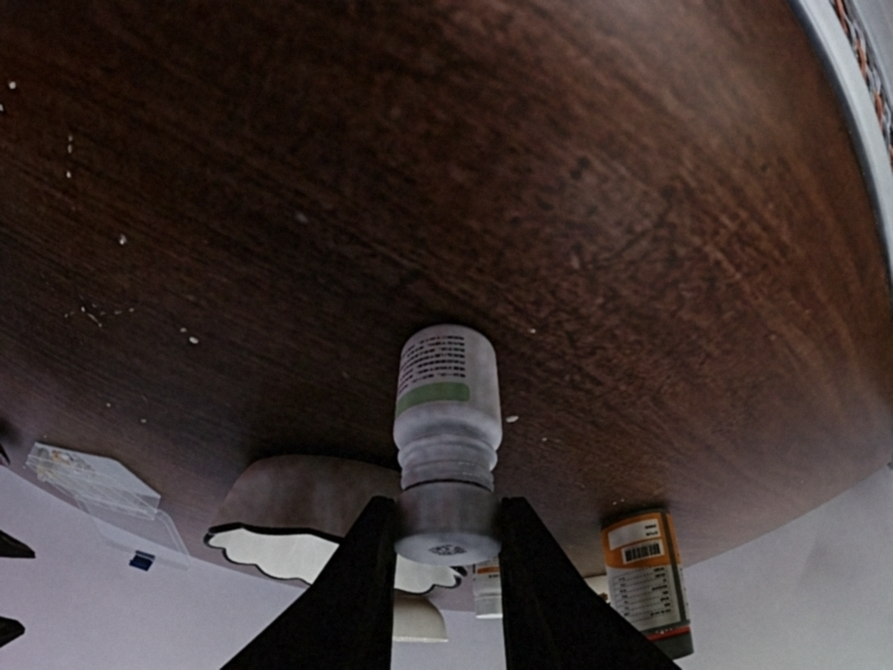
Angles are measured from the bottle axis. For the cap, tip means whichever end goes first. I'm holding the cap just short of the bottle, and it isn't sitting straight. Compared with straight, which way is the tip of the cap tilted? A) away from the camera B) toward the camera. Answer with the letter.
A

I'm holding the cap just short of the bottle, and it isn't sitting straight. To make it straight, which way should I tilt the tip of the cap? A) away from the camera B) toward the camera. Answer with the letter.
B
